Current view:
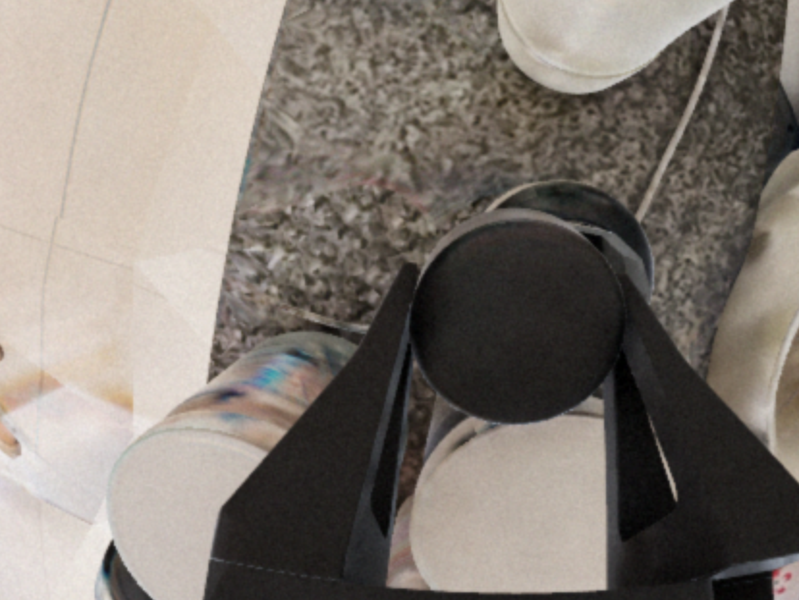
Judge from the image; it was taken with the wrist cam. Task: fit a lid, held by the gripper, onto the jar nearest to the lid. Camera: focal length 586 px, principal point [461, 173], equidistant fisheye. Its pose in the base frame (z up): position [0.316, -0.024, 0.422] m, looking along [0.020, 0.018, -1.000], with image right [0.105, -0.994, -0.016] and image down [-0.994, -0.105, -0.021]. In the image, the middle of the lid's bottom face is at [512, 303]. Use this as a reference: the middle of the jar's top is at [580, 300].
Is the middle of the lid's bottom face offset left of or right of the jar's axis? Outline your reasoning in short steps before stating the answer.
Leading end at [512, 303], jar at [580, 300]
Gap along the axis ≈ 17.8 mm
Pushed straight on, it lands at [508, 290]
Its miss has a component of 72.4 px left
Scale that way ≈ 3.63 px/mm
Offset = 72.4 / 3.63 = 19.9 mm
So: left
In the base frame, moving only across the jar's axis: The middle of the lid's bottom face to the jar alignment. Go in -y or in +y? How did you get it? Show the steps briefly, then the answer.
Move right ≈ 19.9 mm, along [0.11, -0.99, 0.00]
Move down in the image ≈ 3.2 mm, along [-0.99, -0.11, 0.00]
y: 19.9 × -0.99 + 3.2 × -0.11 = -20.1 mm
So: -y
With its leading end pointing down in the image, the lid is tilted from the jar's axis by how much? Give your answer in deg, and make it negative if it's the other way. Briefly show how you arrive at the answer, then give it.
Leading end at [512, 303]
20 mm back along its center line: [521, 330]
If it were straight, that would be at [519, 322]
The difference has a component of 8.4 px down in the image
At about 4.62 px/mm, that's 8.4 / 4.62 = 1.8 mm
Its back end leans asin(1.8 / 20) = 5° that way, so its leading end points up in the image
So: -5
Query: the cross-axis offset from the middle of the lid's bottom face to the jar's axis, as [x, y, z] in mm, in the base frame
[-1.1, -20.2, 0.0]
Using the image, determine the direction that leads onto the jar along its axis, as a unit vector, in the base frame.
[0.00, 0.00, -1.00]
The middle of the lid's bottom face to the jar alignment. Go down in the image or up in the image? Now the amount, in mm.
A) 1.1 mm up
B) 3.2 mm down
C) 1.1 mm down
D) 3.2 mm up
B
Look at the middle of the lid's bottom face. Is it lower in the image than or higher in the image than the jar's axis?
higher
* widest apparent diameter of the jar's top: 146 px
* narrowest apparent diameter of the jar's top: 138 px
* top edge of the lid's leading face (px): [514, 206]
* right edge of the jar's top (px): [651, 298]
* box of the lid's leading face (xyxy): [416, 207, 605, 390]
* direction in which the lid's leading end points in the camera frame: [0.00, -0.07, 1.00]
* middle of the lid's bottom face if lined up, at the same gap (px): [593, 314]
